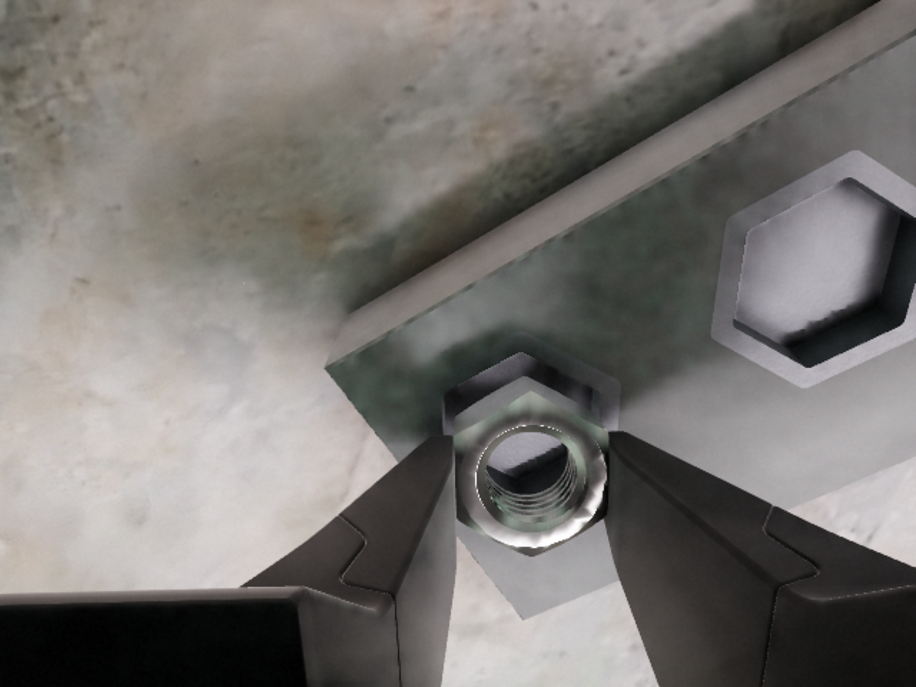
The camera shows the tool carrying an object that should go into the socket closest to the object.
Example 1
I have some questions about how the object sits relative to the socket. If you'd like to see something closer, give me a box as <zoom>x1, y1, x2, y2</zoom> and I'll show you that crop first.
<zoom>390, 220, 730, 560</zoom>
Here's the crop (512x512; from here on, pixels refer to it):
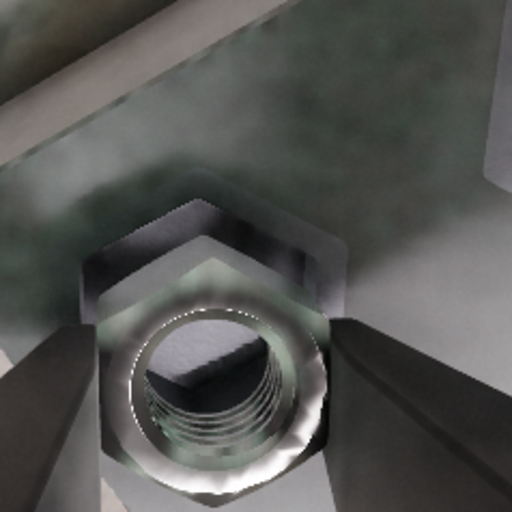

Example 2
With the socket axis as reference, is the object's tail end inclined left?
no

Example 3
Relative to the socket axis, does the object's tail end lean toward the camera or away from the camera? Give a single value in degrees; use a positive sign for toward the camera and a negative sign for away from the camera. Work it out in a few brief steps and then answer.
Leading end at (203, 348)
10 mm back along its center line: (212, 381)
If it were straight, that would be at (210, 404)
The difference has a component of 20.3 px toward the camera
At about 7.84 px/mm, that's 20.3 / 7.84 = 2.6 mm
Its tail end leans asin(2.6 / 10) = 15° that way, so its leading end points away from the camera
Final answer: +15

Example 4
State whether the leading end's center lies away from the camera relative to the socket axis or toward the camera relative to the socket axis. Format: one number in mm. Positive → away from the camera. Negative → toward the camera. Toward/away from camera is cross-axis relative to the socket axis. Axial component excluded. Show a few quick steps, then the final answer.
Leading end at (203, 348), socket at (197, 319)
Gap along the axis ≈ 5.7 mm
Pushed straight in, it lands at (199, 320)
Its miss has a component of 1.5 px away from the camera
Scale that way ≈ 7.14 px/mm
Offset = 1.5 / 7.14 = 0.2 mm
Final answer: +0.2
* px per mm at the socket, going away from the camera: 7.1
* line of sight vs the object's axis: 20 deg
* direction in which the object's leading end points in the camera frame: [0.00, -0.18, 0.98]
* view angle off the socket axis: 33 deg
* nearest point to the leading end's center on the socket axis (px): (200, 347)
